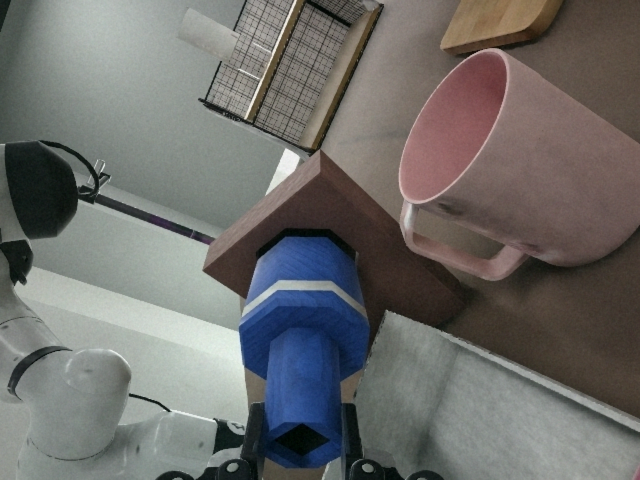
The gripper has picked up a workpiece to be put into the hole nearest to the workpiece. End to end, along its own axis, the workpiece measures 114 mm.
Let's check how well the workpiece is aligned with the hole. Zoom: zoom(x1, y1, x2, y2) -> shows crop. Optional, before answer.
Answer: zoom(190, 140, 530, 480)
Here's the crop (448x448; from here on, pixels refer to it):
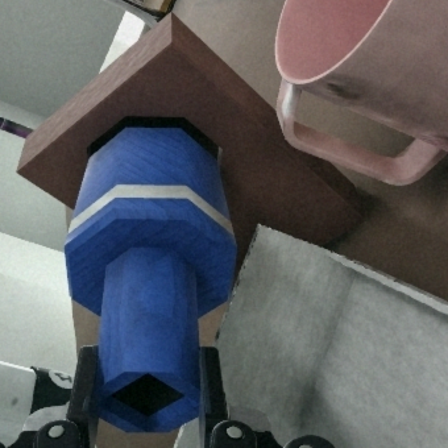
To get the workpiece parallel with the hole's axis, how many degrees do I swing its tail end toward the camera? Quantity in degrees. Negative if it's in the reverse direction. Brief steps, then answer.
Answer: Leading end at (152, 178)
50 mm back along its center line: (151, 256)
If it were straight, that would be at (150, 262)
The difference has a component of 6.3 px toward the camera
At about 1.58 px/mm, that's 6.3 / 1.58 = 4.0 mm
Its tail end leans asin(4.0 / 50) = 5° that way, so its leading end points away from the camera
=> -5
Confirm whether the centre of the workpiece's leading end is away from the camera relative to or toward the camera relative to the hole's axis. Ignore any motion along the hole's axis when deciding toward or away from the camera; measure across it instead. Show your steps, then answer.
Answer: Leading end at (152, 178), hole at (154, 169)
Gap along the axis ≈ 3.4 mm
Pushed straight in, it lands at (153, 174)
Its miss has a component of 5.0 px away from the camera
Scale that way ≈ 1.54 px/mm
Offset = 5.0 / 1.54 = 3.2 mm
=> away
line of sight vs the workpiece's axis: 39°
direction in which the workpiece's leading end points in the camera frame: [-0.01, -0.56, 0.83]
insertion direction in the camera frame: [-0.01, -0.63, 0.78]
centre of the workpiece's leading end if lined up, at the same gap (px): (154, 173)
